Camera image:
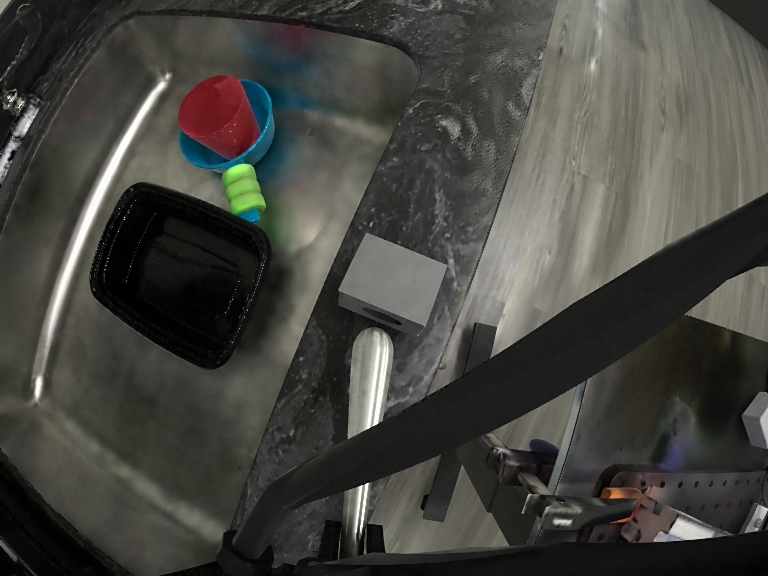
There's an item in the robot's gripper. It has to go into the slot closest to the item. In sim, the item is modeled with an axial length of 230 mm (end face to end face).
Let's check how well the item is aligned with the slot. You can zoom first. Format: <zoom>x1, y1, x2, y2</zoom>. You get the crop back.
<zoom>280, 250, 470, 440</zoom>
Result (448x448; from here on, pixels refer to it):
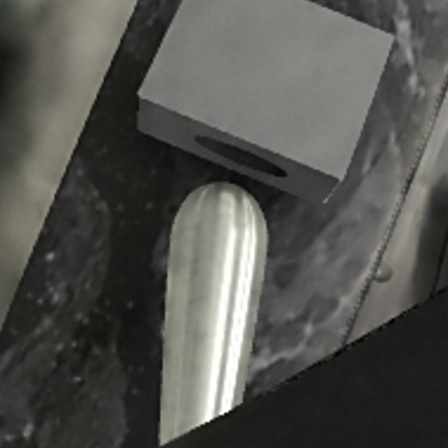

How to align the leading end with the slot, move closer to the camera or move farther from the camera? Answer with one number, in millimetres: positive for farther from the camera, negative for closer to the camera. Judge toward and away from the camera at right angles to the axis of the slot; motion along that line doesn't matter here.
+2.1

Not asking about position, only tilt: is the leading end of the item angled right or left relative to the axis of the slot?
Left

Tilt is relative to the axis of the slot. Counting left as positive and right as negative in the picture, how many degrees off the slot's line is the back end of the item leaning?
-15°

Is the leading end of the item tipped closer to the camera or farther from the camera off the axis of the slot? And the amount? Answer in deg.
Farther, 10°

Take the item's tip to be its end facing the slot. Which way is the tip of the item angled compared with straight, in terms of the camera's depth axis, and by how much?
Away from the camera, 10°

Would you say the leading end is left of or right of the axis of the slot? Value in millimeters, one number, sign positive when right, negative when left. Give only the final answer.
-0.7

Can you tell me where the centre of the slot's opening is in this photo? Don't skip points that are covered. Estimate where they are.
(240, 156)

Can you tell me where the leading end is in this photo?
(225, 182)

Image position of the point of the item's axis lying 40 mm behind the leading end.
(206, 363)

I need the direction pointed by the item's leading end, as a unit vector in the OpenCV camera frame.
[0.09, -0.85, 0.52]

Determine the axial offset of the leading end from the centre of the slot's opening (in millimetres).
7.5 mm

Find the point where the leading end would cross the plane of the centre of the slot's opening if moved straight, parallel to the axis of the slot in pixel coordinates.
(238, 152)

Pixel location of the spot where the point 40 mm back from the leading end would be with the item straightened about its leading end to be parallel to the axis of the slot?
(153, 354)
